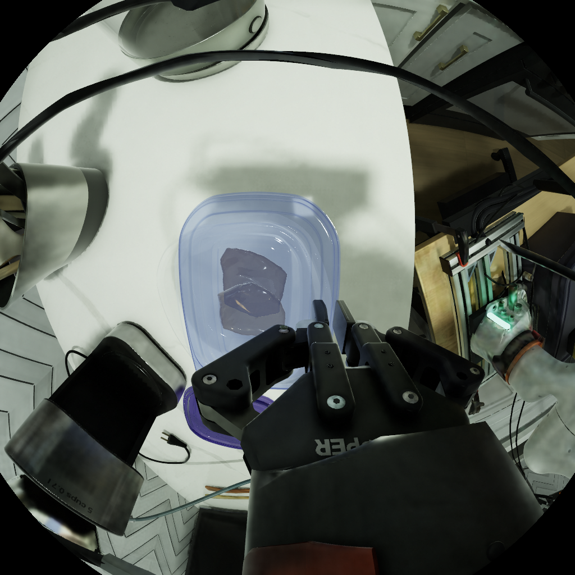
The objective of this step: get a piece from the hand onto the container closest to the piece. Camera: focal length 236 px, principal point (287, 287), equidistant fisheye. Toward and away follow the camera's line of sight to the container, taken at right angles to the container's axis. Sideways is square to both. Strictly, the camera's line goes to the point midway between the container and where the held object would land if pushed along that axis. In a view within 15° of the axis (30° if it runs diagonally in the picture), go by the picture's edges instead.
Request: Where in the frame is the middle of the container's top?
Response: (240, 317)

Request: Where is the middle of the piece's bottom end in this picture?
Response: (254, 305)

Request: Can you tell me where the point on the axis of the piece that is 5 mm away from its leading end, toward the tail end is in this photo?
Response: (252, 308)

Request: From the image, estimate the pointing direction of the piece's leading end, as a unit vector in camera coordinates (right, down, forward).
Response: [0.08, -0.33, 0.94]

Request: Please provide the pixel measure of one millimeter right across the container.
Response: 1.2

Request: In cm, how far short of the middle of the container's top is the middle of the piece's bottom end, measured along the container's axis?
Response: 1.56 cm

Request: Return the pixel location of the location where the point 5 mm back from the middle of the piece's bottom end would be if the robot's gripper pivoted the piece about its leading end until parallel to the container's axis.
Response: (253, 308)

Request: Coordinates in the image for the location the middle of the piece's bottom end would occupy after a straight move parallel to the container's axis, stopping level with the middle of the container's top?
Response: (256, 297)

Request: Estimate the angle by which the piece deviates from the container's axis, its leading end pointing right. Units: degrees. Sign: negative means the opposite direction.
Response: 4

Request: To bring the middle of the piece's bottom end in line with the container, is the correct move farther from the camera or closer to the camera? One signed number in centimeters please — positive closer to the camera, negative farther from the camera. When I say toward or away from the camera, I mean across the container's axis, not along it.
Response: -2.31

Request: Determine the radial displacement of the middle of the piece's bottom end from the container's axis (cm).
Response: 2.42
